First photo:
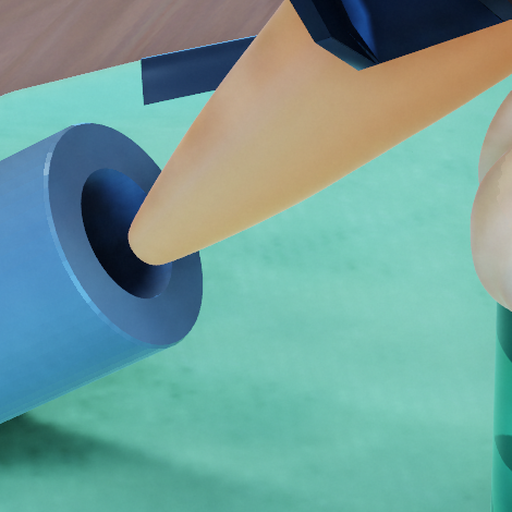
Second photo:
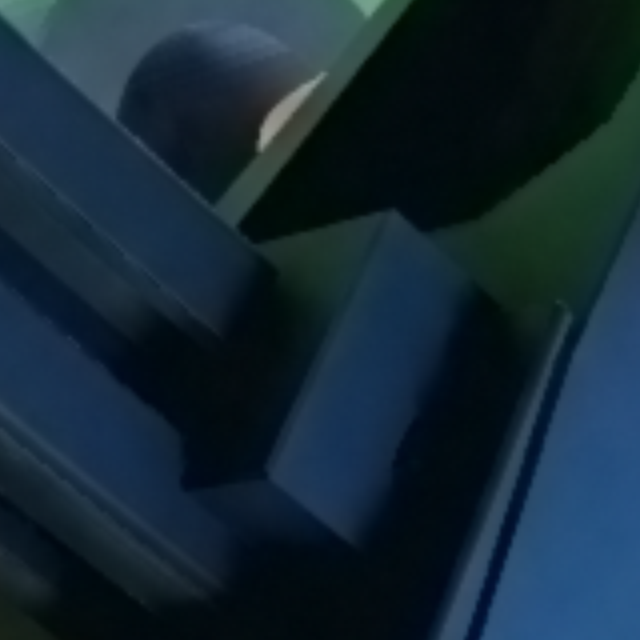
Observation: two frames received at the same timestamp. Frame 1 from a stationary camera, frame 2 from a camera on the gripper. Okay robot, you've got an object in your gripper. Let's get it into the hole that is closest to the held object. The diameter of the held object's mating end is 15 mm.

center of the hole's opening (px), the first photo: [126, 233]
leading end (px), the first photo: [140, 250]
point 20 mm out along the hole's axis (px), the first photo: [247, 175]
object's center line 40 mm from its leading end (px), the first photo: [348, 72]
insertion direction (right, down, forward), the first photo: [-0.72, 0.37, 0.59]
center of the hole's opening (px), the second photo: [234, 158]
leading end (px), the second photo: [292, 145]
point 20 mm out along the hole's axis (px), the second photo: [427, 107]
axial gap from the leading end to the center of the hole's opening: 0.002 m
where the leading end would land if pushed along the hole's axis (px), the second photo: [275, 150]
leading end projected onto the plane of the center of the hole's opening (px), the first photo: [129, 256]
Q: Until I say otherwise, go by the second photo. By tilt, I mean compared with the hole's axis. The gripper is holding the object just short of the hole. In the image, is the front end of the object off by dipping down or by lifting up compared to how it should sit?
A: up
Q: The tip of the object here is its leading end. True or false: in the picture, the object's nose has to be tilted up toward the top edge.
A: False
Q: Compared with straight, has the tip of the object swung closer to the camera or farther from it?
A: farther
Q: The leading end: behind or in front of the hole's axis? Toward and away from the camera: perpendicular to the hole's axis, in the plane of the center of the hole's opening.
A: behind
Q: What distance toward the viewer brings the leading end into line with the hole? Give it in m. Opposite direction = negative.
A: 0.003
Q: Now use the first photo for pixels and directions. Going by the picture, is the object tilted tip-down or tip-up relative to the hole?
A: tip-down
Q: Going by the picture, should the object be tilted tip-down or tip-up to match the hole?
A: tip-up
